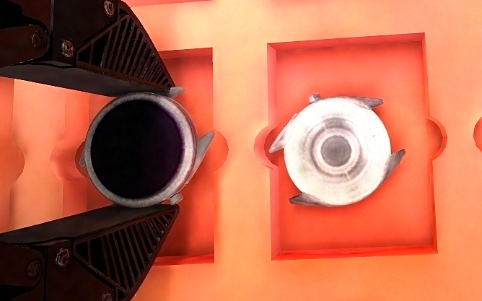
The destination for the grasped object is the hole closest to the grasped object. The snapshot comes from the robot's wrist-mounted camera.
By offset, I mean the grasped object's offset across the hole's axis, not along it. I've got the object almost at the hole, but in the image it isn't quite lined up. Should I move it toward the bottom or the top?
bottom

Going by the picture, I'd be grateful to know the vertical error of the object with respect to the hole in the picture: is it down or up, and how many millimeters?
Up, 2.9 mm

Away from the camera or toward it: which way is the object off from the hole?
toward

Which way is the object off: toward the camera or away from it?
Toward the camera, 5.4 mm.
